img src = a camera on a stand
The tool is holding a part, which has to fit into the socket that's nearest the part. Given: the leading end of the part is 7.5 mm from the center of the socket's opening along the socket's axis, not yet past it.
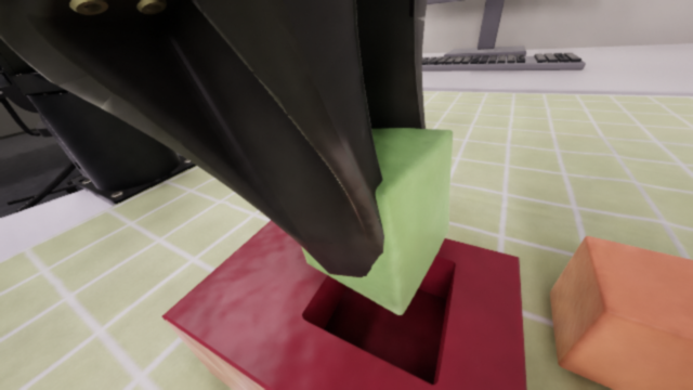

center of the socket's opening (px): (385, 287)
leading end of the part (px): (378, 246)
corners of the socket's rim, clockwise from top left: (356, 231), (459, 261), (436, 387), (298, 317)
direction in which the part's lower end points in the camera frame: [0.16, 0.84, 0.52]
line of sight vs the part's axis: 46°
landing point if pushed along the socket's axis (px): (379, 261)
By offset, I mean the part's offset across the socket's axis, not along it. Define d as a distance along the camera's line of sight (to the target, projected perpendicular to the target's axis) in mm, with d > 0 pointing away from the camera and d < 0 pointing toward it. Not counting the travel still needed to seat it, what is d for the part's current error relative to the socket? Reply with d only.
10.0
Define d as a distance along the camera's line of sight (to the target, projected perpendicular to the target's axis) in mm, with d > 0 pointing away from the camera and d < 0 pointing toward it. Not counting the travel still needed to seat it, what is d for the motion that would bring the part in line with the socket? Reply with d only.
-10.0
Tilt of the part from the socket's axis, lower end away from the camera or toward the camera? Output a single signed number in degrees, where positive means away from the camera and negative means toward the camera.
-1
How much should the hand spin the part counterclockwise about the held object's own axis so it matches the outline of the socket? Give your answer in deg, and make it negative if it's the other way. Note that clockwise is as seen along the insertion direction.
11
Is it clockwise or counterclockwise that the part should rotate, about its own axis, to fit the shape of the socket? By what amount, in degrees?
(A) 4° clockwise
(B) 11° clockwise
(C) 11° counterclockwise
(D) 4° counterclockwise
C
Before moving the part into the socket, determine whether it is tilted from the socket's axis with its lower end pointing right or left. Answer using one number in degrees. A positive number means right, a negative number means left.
5
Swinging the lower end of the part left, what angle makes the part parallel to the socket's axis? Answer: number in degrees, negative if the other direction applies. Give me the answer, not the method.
5
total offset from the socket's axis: 10.2 mm
